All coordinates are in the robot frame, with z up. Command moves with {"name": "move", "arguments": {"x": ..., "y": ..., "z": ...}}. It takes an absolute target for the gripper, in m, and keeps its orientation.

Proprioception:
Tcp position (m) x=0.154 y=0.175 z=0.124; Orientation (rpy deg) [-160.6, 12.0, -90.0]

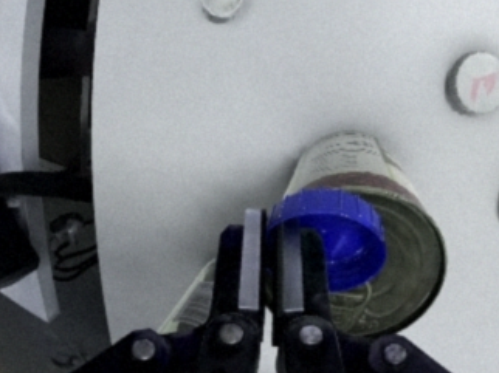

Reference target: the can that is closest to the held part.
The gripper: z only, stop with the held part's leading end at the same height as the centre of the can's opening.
{"name": "move", "arguments": {"x": 0.154, "y": 0.175, "z": 0.116}}
